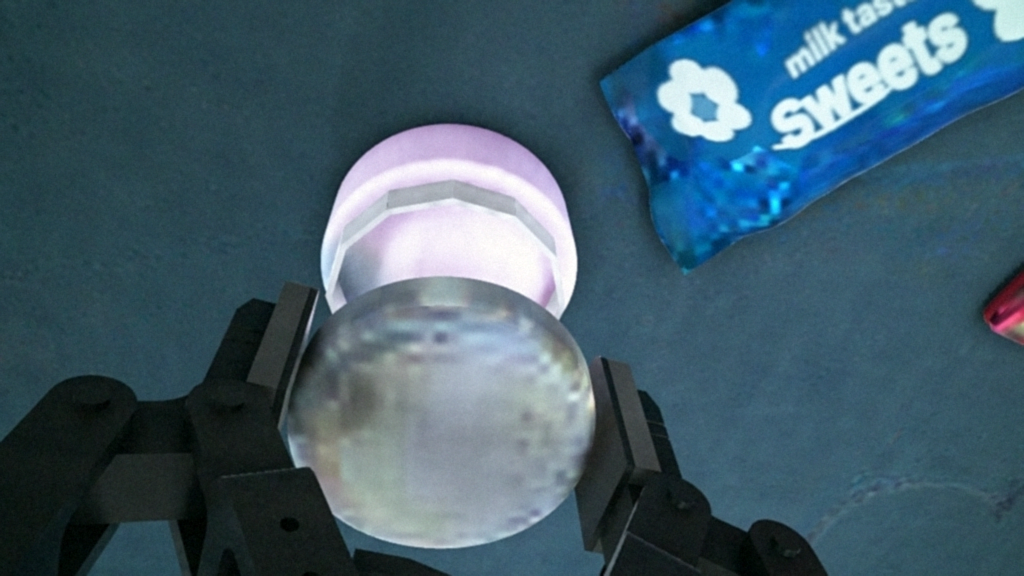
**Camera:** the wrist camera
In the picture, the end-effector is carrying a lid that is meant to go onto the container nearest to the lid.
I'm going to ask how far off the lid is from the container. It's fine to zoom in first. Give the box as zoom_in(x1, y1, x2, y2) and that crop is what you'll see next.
zoom_in(180, 70, 680, 570)
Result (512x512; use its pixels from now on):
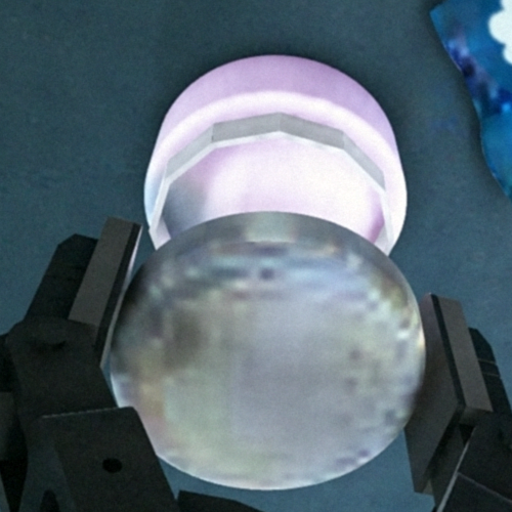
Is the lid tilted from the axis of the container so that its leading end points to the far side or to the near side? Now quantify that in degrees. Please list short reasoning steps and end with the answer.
Leading end at (270, 343)
10 mm back along its center line: (269, 376)
If it were straight, that would be at (268, 381)
The difference has a component of 4.5 px to the near side
At about 3.72 px/mm, that's 4.5 / 3.72 = 1.2 mm
Its back end leans asin(1.2 / 10) = 7° that way, so its leading end points to the far side
Answer: Far side, 7°
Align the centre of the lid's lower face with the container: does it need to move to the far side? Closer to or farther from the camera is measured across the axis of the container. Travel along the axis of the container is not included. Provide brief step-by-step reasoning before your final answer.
Leading end at (270, 343), container at (273, 237)
Gap along the axis ≈ 30.4 mm
Pushed straight on, it lands at (273, 247)
Its miss has a component of 10.5 px to the far side
Scale that way ≈ 3.54 px/mm
Offset = 10.5 / 3.54 = 3.0 mm
Answer: No
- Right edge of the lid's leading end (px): (422, 346)
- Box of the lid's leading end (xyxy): [117, 210, 421, 455]
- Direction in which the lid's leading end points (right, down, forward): [-0.05, -0.50, 0.87]
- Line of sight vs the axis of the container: 38°
